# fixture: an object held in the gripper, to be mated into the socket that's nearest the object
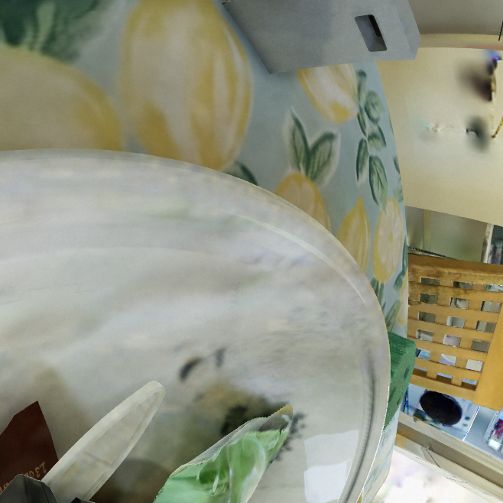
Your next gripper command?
Swing the object's rear end 8.4° right, pivoting on its leading end. Turn it 4.6° clockwise, as seen from its rear end. Then push it straight in.
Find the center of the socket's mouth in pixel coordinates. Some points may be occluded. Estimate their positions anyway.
[371, 33]
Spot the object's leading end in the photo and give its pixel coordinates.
[160, 384]
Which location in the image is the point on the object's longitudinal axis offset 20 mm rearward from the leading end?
[98, 454]
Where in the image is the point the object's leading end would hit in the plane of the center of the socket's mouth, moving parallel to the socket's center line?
[371, 33]
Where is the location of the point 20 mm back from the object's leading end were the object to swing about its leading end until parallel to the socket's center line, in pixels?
[109, 462]
